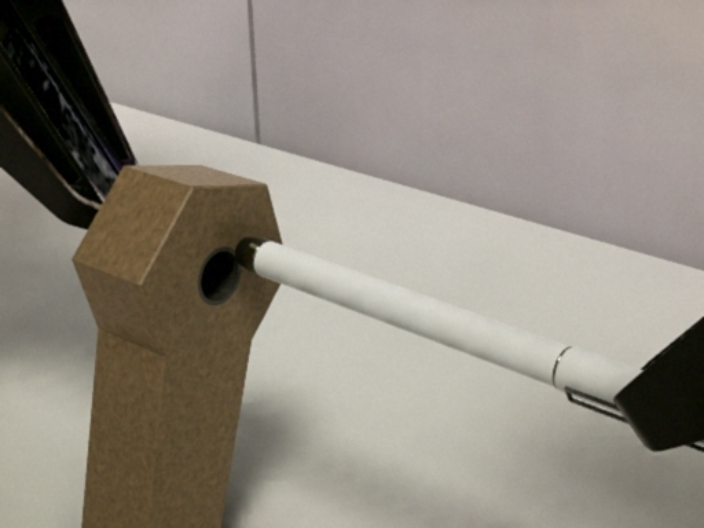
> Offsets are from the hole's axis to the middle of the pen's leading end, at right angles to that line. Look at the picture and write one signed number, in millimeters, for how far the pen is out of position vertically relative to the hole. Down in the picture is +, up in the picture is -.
-7.8 mm

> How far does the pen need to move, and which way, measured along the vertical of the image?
7.8 mm toward the bottom

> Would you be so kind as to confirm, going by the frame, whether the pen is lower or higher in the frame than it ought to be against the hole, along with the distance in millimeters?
Higher, 7.8 mm
